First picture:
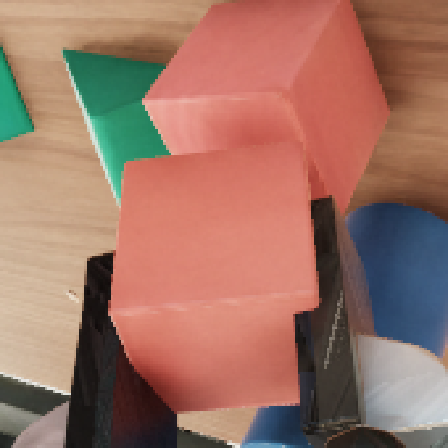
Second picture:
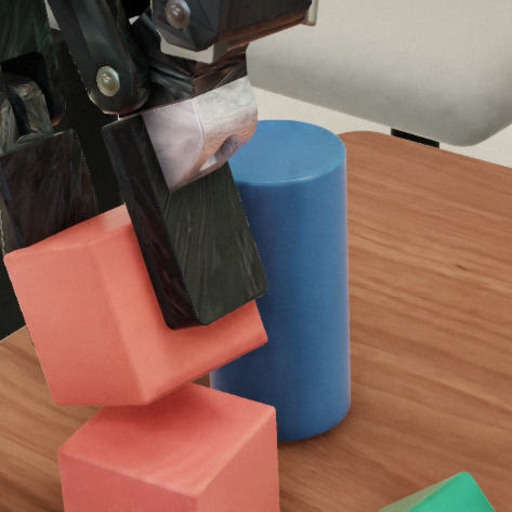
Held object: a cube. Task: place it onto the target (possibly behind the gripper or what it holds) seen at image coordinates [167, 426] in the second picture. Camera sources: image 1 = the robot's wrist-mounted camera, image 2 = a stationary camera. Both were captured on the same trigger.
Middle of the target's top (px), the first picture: (239, 162)
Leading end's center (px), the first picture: (226, 208)
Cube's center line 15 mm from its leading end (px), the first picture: (228, 282)
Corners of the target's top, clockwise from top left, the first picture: (137, 100), (283, 91), (342, 224), (204, 219)
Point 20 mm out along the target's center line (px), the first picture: (190, 246)
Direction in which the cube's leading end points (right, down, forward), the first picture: [0.00, -0.73, 0.69]
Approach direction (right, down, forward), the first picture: [0.42, -0.68, 0.60]
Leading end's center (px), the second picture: (160, 375)
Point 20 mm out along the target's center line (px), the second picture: (159, 333)
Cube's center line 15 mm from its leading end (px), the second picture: (134, 296)
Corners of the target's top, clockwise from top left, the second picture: (53, 448), (142, 365), (278, 405), (195, 496)
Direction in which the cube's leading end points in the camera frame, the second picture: [0.32, 0.94, 0.09]
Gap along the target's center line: 10.0 mm
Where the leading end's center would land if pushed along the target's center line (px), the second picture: (164, 420)
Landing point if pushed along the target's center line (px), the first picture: (249, 168)

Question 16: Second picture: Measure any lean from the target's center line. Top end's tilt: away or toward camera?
away

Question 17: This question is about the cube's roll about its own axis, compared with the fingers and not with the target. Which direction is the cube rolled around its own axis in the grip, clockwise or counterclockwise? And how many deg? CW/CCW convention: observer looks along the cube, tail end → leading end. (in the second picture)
12° clockwise

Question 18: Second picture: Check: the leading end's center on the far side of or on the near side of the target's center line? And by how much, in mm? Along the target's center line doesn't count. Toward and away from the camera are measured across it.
1.9 mm to the far side

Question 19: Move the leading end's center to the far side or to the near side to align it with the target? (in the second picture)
Near side

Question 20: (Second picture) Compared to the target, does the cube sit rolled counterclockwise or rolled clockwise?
Clockwise

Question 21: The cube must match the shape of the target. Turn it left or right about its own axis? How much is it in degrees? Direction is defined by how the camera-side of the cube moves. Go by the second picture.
16° right

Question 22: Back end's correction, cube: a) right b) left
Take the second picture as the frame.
a

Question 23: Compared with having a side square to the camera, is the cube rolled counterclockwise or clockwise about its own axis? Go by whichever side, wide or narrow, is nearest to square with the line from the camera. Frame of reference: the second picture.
Counterclockwise

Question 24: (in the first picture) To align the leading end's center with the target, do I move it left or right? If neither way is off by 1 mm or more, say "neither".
Left
